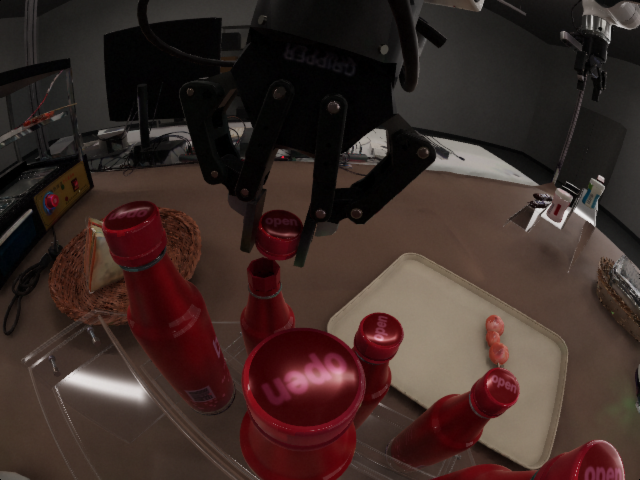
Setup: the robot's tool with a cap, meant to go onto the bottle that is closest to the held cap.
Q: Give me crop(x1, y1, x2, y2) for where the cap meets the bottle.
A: crop(220, 200, 350, 330)
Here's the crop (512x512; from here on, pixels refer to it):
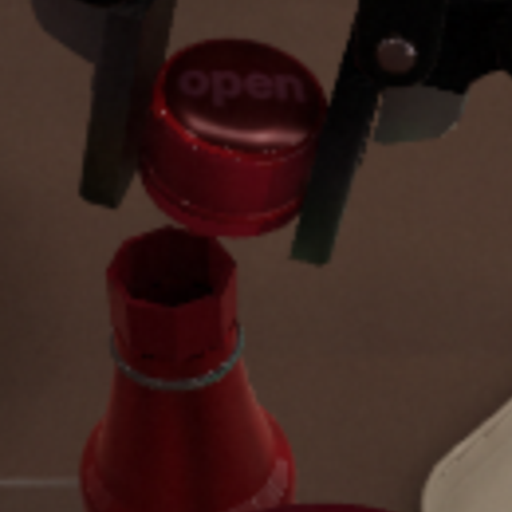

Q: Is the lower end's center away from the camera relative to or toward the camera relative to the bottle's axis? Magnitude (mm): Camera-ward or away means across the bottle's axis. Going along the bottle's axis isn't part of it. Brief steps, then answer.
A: Lower end at [226, 168], bottle at [171, 267]
Gap along the axis ≈ 26.5 mm
Pushed straight on, it lands at [228, 286]
Its miss has a component of 21.4 px toward the camera
Scale that way ≈ 3.73 px/mm
Offset = 21.4 / 3.73 = 5.7 mm
Answer: toward, 5.7 mm

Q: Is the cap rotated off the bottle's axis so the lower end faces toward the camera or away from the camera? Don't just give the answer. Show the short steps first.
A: Lower end at [226, 168]
10 mm back along its center line: [235, 126]
If it were straight, that would be at [226, 118]
The difference has a component of 7.0 px toward the camera
At about 3.58 px/mm, that's 7.0 / 3.58 = 2.0 mm
Its upper end leans asin(2.0 / 10) = 12° that way, so its lower end points away from the camera
Answer: away

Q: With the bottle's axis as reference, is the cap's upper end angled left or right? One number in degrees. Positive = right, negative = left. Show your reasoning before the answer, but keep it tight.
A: Lower end at [226, 168]
10 mm back along its center line: [235, 126]
If it were straight, that would be at [226, 118]
The difference has a component of 8.4 px right
At about 6.3 px/mm, that's 8.4 / 6.3 = 1.3 mm
Its upper end leans asin(1.3 / 10) = 7° that way, so its lower end points left
Answer: +7

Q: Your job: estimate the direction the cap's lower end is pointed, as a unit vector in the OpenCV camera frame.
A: [-0.25, 0.67, 0.70]

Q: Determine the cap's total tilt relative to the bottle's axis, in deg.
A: 14°
